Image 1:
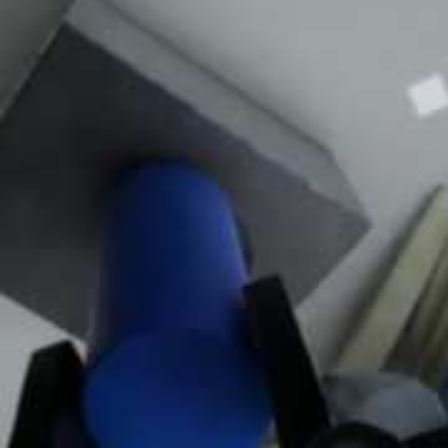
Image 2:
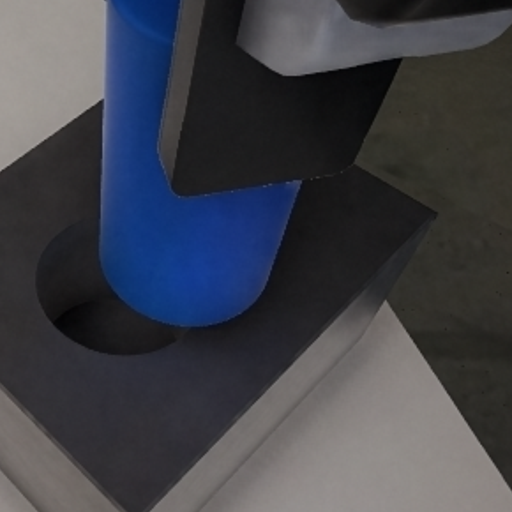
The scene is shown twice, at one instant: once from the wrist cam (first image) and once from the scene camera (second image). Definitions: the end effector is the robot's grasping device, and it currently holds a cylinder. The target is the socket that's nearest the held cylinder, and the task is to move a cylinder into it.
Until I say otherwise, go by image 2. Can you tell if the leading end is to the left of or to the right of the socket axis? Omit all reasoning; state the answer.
Right

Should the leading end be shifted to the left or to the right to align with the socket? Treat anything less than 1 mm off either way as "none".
Left

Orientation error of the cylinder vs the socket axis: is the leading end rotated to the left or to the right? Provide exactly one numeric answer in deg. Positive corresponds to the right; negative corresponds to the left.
1

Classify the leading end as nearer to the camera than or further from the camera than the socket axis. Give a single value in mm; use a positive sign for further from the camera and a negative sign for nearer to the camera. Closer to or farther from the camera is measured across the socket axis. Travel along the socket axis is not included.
5.3

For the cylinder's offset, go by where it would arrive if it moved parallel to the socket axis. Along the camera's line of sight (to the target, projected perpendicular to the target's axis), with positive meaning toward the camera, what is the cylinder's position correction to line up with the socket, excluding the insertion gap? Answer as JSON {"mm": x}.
{"mm": 5.3}

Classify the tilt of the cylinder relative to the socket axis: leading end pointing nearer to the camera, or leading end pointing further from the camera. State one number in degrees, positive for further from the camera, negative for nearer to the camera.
0
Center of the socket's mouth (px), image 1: (188, 256)
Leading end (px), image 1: (166, 223)
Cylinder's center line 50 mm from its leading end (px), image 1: (173, 369)
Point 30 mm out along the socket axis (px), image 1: (194, 331)
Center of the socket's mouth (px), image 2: (118, 280)
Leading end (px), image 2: (182, 255)
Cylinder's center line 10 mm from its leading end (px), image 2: (188, 221)
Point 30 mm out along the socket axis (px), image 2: (130, 172)
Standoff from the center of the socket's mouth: 3.6 mm
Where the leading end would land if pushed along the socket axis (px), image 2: (180, 266)
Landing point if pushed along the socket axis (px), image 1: (166, 216)
